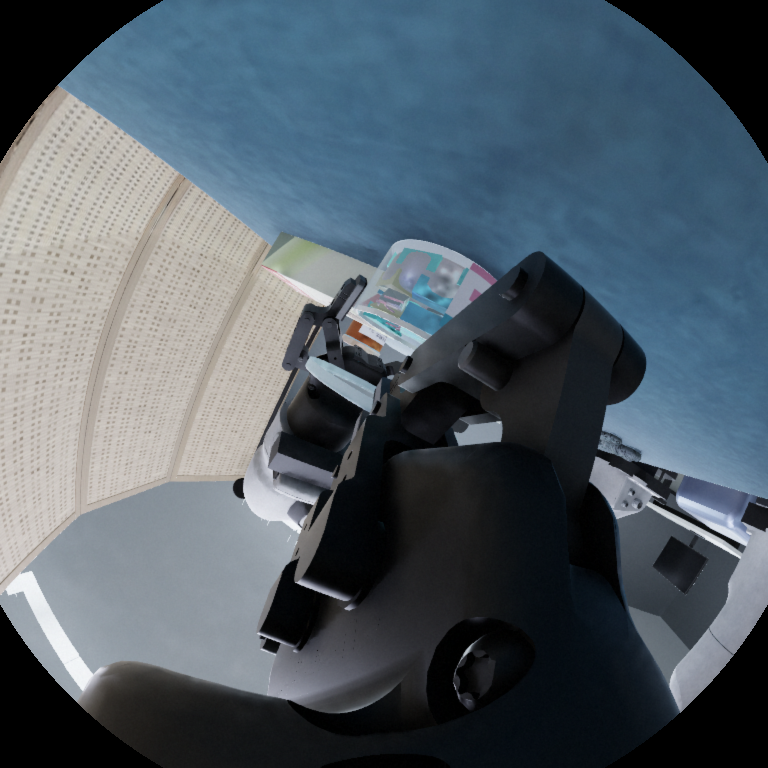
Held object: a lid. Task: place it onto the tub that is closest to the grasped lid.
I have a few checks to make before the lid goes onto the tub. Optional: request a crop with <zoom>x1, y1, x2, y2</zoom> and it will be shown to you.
<zoom>250, 210, 530, 490</zoom>
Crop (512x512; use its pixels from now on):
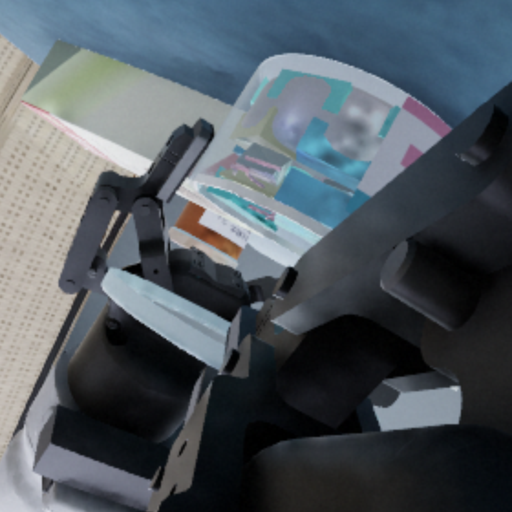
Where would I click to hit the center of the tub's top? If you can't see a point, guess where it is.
(300, 244)
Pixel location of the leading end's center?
(246, 341)
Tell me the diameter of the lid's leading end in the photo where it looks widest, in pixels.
309 px
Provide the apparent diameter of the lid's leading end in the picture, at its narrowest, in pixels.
24 px
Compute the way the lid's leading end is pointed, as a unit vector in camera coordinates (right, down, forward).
[0.48, -0.87, -0.04]
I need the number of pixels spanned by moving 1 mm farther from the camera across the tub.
0.3
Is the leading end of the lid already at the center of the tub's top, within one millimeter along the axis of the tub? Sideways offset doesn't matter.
no
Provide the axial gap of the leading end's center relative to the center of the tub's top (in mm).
40.2 mm
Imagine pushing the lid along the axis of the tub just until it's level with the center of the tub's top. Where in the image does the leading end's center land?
(303, 235)
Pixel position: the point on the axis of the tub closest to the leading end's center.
(249, 336)
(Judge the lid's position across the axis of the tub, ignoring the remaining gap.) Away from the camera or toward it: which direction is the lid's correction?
Away from the camera.
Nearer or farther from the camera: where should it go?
farther
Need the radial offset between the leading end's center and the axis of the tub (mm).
27.3 mm
